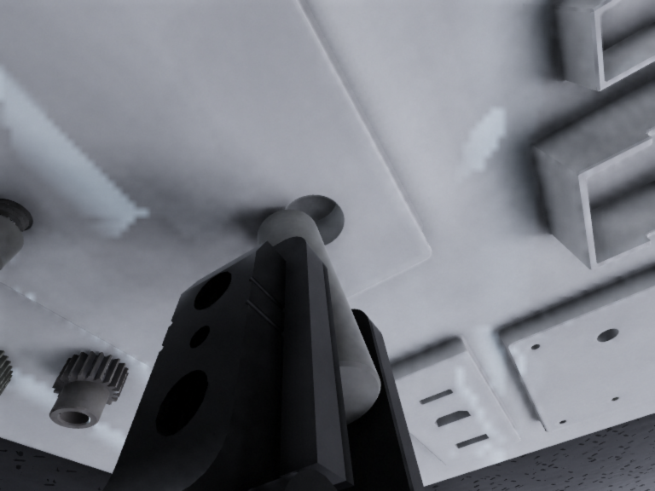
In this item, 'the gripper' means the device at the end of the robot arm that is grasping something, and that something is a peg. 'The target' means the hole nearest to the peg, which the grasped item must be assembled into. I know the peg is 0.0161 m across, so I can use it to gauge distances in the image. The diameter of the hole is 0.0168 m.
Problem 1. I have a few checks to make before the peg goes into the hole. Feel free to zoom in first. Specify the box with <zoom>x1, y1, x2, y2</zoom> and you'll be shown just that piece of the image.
<zoom>200, 150, 380, 330</zoom>
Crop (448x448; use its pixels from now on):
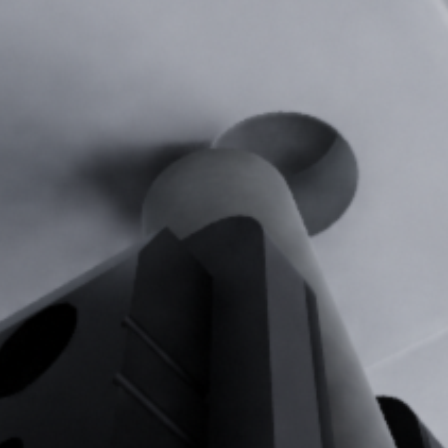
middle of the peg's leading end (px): [218, 214]
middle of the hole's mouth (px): [279, 181]
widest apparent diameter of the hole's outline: 156 px
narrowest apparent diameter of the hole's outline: 128 px
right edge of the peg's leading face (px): [292, 204]
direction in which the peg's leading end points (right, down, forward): [-0.22, -0.52, 0.83]
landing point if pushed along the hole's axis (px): [217, 202]

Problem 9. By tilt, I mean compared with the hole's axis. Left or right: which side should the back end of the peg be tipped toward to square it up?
Left

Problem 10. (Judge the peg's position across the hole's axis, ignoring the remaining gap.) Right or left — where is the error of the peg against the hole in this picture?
Left

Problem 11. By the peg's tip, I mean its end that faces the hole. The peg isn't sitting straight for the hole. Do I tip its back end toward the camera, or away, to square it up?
Away

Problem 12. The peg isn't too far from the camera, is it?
Yes, it is.

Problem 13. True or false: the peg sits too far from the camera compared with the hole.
True
